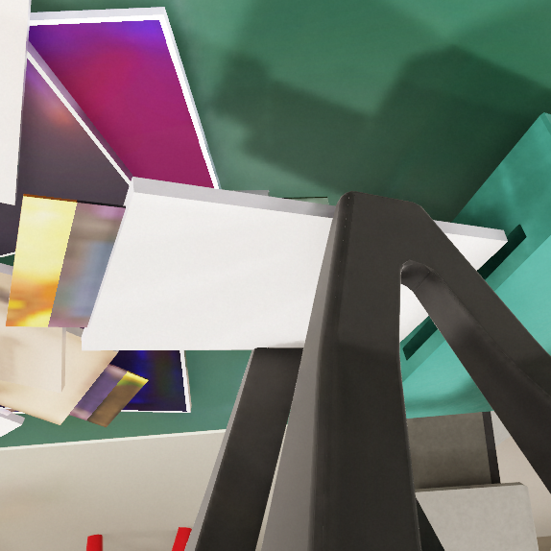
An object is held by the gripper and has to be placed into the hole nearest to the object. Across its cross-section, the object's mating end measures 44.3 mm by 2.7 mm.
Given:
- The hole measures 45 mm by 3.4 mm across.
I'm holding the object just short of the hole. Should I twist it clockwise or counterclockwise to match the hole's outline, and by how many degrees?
Counterclockwise, 4 degrees.
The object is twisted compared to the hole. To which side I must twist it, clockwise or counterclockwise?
Counterclockwise
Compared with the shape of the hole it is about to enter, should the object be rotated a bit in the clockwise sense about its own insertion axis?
No
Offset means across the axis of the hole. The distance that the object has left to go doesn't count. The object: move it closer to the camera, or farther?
Closer
